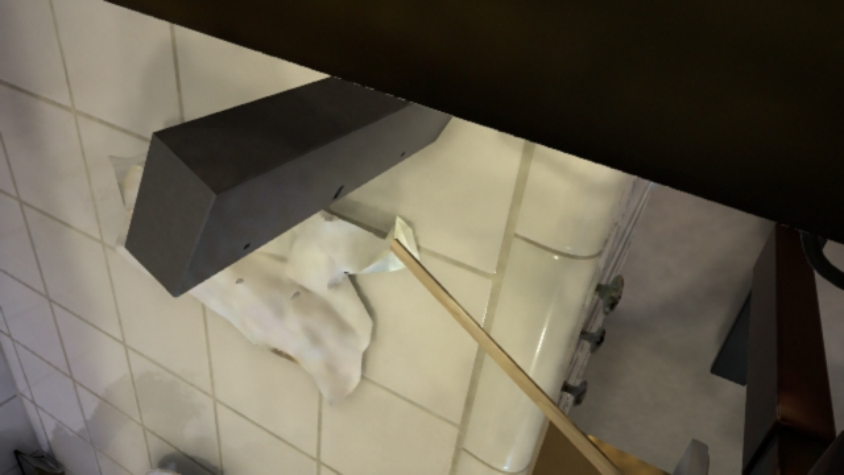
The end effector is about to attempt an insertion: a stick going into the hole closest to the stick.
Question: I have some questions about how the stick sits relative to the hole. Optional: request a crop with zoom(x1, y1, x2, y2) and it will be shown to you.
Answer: zoom(310, 160, 460, 310)
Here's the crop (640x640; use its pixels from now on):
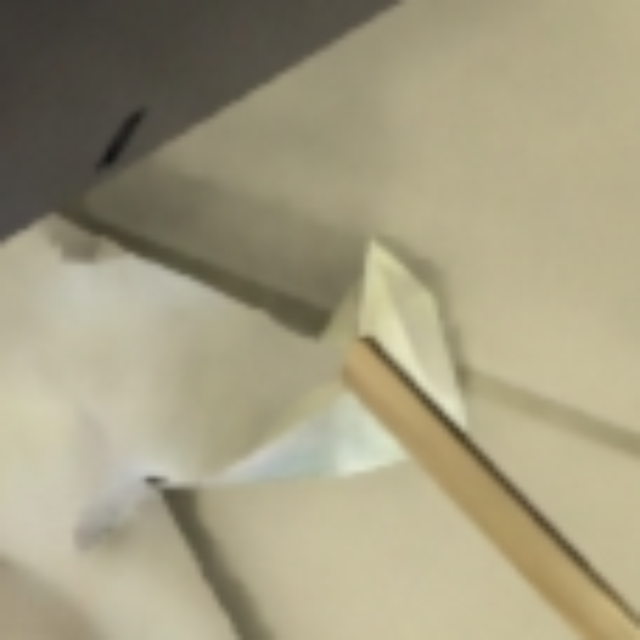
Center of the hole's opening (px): (121, 139)
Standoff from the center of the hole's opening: 26.3 mm
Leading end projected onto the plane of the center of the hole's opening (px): (121, 136)
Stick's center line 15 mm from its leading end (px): (473, 479)
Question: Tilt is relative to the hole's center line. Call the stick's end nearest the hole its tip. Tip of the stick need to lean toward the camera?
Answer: Yes
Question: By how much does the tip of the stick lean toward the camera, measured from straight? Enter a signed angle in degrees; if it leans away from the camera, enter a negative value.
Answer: -18°
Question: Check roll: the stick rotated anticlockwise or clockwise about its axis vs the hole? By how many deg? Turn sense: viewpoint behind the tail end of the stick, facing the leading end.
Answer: Can't tell exactly from this view: somewhere between 29° clockwise and 11° anticlockwise. A closer look or another angle would help.
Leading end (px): (352, 355)
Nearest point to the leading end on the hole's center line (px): (352, 357)
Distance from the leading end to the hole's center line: 0.8 mm
